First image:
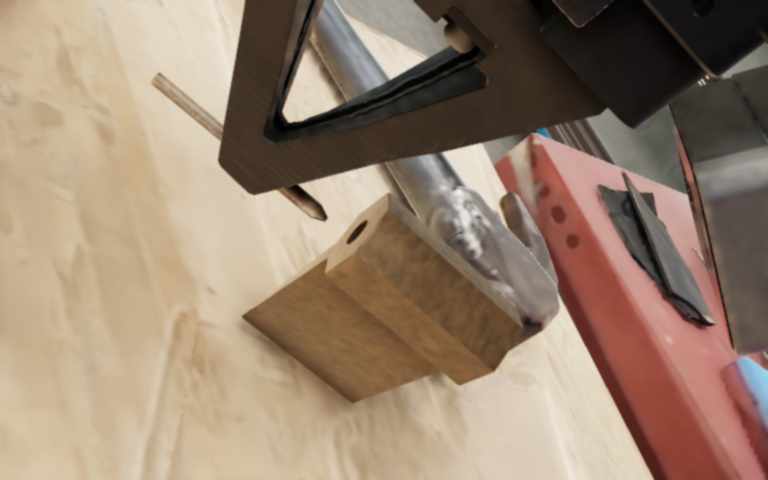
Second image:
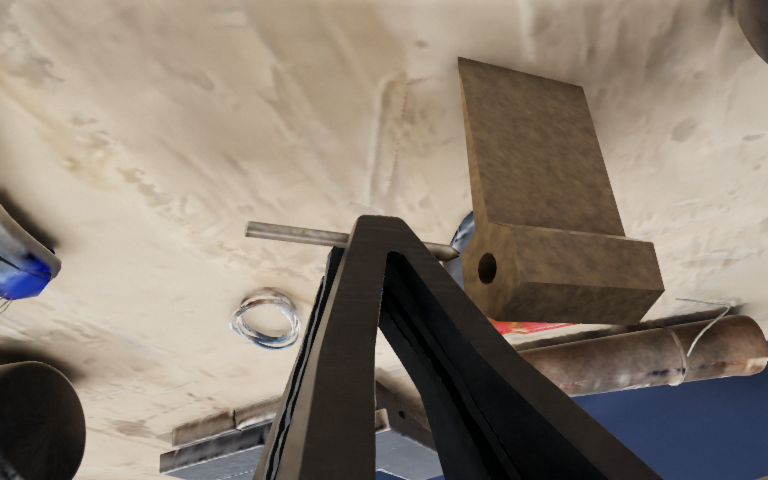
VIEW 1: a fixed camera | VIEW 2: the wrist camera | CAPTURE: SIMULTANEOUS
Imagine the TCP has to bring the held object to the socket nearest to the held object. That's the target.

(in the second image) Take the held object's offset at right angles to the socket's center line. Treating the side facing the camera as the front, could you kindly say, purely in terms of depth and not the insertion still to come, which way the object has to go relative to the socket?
Toward the front
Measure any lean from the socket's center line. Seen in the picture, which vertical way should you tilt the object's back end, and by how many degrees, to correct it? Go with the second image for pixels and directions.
Down, 2°
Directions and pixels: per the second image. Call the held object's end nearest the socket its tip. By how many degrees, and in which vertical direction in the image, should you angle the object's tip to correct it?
2° up
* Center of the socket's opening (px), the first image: (357, 232)
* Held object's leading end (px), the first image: (326, 219)
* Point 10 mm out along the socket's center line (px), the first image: (324, 204)
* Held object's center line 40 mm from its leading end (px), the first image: (187, 104)
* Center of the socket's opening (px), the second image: (487, 268)
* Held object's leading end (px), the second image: (458, 254)
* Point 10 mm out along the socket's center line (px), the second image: (449, 266)
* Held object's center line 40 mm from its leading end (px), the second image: (289, 233)
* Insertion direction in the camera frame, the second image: [0.91, 0.08, 0.41]
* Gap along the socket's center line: 7.0 mm
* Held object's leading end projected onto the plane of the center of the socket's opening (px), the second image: (484, 256)
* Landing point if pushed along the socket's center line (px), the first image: (348, 239)
